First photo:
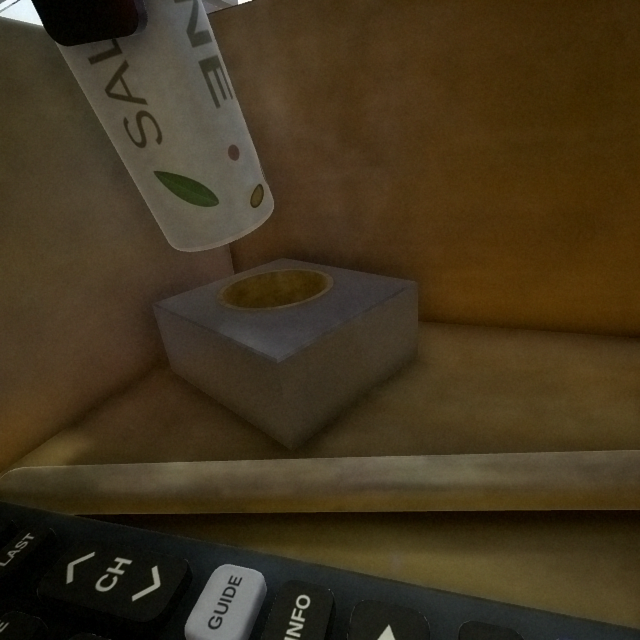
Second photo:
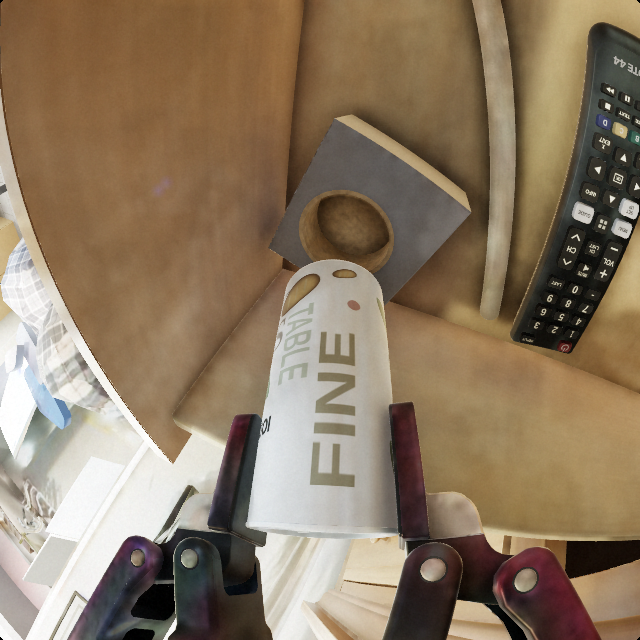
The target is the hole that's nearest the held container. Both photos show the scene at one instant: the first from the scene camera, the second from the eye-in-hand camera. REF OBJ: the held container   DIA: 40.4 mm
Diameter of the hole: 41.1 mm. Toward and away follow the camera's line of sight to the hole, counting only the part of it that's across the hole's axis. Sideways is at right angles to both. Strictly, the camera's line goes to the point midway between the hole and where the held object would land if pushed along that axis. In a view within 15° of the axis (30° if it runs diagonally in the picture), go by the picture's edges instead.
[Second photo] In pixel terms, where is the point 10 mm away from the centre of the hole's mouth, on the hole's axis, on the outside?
(338, 246)
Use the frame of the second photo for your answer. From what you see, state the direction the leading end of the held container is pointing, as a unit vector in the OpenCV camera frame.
[0.06, -0.74, 0.68]
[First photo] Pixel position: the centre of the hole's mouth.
(275, 286)
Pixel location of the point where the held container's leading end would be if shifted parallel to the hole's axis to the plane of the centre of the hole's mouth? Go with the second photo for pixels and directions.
(348, 265)
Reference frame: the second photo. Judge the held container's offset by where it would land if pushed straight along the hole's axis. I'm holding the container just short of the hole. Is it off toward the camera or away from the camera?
It's off away from the camera.
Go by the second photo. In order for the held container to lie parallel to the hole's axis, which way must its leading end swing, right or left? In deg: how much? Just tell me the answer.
16° right
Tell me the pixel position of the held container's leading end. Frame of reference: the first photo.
(223, 224)
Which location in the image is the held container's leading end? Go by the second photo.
(333, 295)
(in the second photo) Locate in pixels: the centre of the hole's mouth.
(344, 236)
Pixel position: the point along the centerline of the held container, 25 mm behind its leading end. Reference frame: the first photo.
(192, 155)
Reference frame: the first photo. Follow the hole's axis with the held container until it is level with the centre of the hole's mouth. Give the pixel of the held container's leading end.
(237, 289)
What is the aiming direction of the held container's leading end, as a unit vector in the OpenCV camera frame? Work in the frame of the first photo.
[0.27, 0.76, 0.60]
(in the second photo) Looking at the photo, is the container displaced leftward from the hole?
No
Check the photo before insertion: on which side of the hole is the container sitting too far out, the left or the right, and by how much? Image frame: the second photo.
The right, 8.3 mm
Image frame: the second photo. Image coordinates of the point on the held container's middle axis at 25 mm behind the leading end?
(331, 342)
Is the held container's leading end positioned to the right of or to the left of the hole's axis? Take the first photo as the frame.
left
